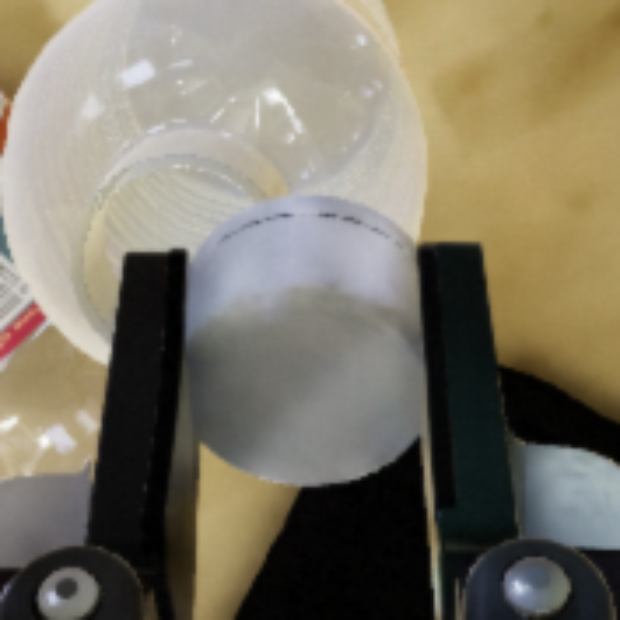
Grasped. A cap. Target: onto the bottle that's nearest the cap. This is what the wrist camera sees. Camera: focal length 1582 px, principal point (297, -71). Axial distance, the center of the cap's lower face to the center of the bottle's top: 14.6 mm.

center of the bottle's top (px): (179, 263)
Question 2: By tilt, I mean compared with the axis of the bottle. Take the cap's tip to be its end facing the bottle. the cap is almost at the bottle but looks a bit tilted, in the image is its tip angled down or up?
its tip is angled up.
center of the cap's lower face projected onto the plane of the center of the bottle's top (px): (311, 260)
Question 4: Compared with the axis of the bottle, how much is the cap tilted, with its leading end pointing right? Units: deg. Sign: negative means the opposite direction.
0.2
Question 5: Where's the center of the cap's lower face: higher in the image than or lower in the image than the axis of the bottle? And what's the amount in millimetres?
0.4 mm higher
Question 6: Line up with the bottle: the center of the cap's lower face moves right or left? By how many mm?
15.4 mm left
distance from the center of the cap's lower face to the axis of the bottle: 15.4 mm
